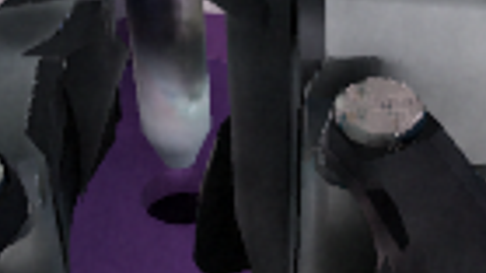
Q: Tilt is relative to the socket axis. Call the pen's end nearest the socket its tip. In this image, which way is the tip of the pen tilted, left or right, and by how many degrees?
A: Right, 3 degrees
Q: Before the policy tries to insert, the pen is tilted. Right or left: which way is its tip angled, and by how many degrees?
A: Right, 3 degrees
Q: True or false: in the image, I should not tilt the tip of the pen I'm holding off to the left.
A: False
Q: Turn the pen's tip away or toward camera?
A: away
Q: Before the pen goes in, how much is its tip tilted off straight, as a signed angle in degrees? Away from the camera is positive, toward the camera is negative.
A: -13°
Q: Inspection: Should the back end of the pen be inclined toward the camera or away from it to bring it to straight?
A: The back end should be inclined 13° toward the camera.
